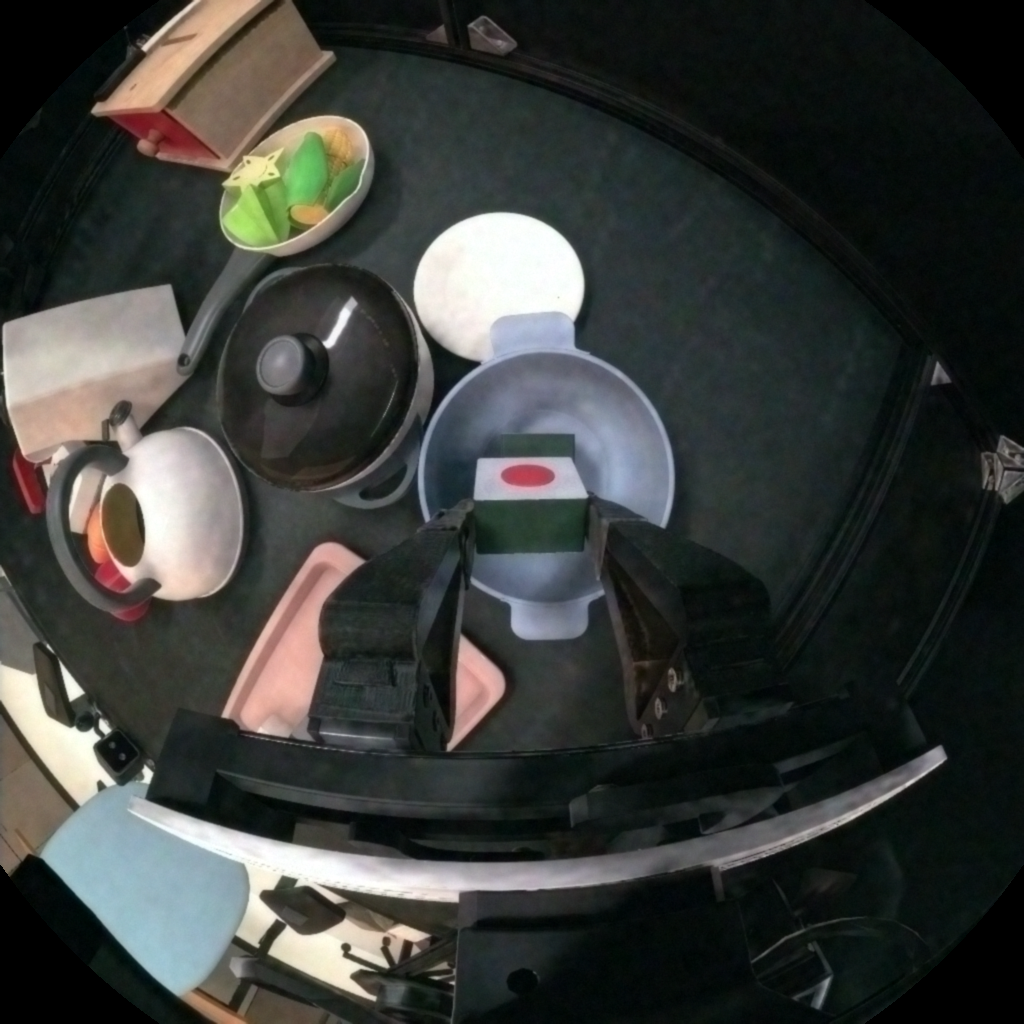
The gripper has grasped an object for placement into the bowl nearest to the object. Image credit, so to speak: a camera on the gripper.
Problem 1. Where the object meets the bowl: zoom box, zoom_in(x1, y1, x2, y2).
zoom_in(260, 180, 770, 690)
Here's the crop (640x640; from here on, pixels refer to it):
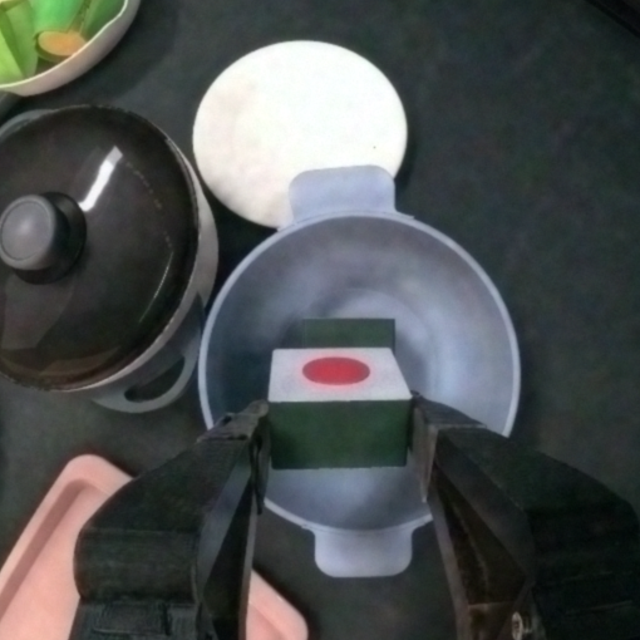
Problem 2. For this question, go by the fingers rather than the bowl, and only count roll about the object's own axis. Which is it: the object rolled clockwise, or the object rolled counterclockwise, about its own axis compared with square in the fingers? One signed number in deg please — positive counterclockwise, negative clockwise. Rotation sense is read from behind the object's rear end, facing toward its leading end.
-0.5
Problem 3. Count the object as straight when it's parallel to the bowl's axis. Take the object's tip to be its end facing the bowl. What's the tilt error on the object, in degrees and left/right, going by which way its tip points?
3.6° left
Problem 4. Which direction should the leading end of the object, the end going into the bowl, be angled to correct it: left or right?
right
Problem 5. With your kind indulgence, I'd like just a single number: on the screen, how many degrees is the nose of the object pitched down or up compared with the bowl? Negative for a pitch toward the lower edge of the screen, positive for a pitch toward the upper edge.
+21.1°
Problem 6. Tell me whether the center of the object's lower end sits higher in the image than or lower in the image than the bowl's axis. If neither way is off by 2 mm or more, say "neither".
neither
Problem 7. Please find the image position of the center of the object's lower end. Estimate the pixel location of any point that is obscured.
[331, 378]
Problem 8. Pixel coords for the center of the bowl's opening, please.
[362, 375]
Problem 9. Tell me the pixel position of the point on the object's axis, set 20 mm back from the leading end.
[335, 407]
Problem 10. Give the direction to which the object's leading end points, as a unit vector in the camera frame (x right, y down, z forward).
[-0.03, -0.47, 0.88]
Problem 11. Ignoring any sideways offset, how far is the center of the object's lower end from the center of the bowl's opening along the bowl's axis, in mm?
Unclear when looking along the axis: roughly 18 to 39 mm. A side view would settle it.
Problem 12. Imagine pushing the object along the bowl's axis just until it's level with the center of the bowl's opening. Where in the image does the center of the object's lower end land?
[332, 375]
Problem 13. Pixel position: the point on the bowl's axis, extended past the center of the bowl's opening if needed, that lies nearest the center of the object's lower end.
[365, 378]
